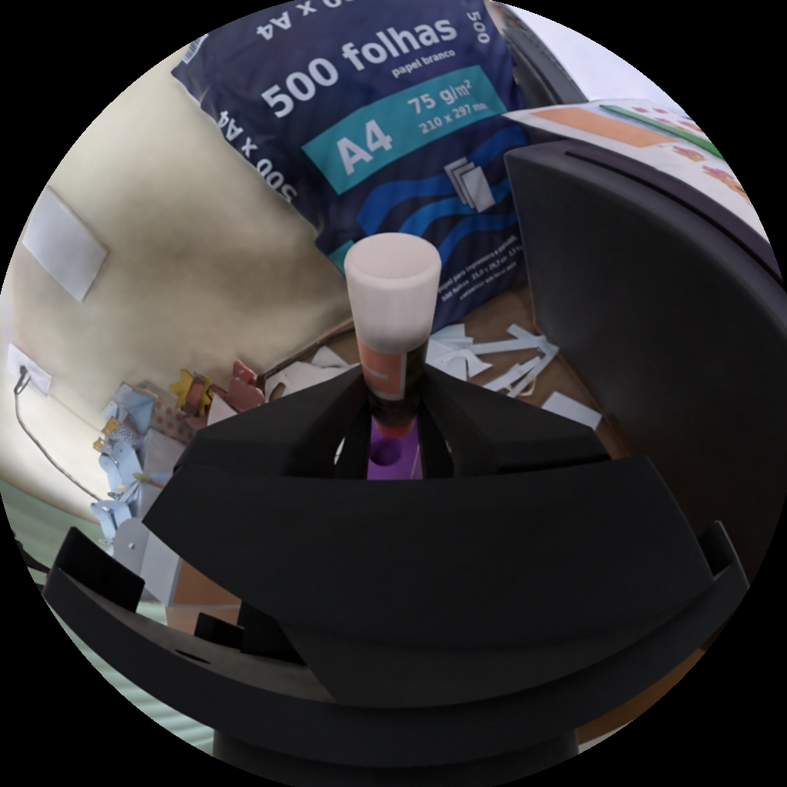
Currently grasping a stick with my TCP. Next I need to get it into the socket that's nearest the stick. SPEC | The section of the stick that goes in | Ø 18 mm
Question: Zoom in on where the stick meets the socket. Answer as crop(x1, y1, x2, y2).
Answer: crop(260, 280, 500, 520)
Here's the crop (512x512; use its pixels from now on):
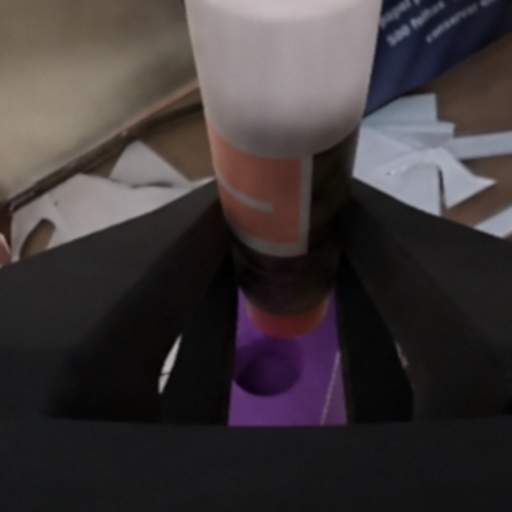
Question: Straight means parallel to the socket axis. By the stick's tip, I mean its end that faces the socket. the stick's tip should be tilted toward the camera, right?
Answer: yes
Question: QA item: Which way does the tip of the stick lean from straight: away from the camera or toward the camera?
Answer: The tip leans 4.4° away from the camera.
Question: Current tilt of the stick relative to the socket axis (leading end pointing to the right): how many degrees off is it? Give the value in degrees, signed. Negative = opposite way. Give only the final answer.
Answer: -0.2
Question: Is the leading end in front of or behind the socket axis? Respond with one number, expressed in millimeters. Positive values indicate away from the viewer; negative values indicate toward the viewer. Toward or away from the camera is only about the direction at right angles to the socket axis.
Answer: +1.8
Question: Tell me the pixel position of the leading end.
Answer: x=286, y=300
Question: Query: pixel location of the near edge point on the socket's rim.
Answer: x=268, y=396
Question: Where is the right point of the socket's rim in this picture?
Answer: x=304, y=357
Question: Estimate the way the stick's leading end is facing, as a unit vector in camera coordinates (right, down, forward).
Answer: [0.01, 0.46, 0.89]
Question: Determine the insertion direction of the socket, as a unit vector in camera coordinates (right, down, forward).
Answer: [0.02, 0.53, 0.85]
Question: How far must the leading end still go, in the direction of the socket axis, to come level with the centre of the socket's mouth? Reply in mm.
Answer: 28.2 mm
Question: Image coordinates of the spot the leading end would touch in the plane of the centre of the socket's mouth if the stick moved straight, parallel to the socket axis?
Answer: x=288, y=351
